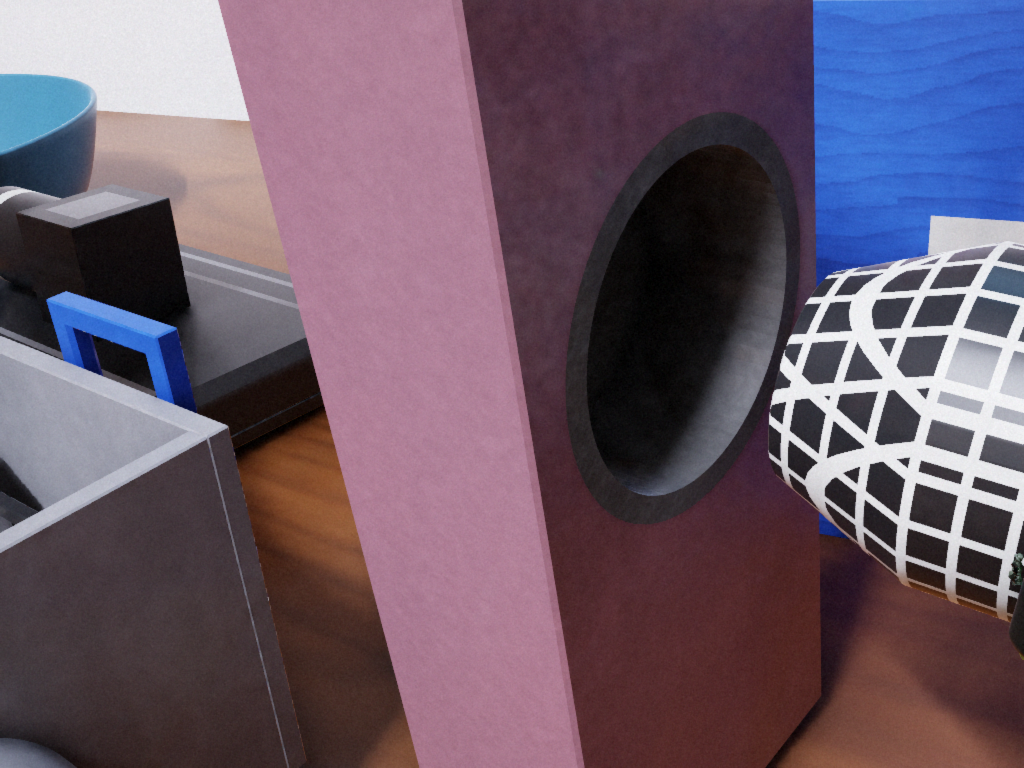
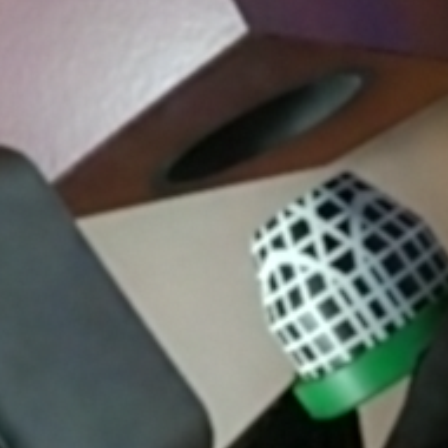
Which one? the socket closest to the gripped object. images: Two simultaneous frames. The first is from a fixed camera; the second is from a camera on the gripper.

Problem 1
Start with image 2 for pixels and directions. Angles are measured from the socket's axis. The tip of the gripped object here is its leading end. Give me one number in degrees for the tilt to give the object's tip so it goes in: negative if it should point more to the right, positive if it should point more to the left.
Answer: -8°
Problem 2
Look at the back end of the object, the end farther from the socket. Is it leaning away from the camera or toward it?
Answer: Away
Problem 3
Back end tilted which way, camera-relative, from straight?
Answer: Away from the camera.
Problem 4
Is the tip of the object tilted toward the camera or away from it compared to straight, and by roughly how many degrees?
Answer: Toward the camera, 2°
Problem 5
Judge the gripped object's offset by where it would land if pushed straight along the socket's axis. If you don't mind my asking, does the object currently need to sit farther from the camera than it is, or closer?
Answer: closer
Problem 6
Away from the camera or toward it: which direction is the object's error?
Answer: Away from the camera.
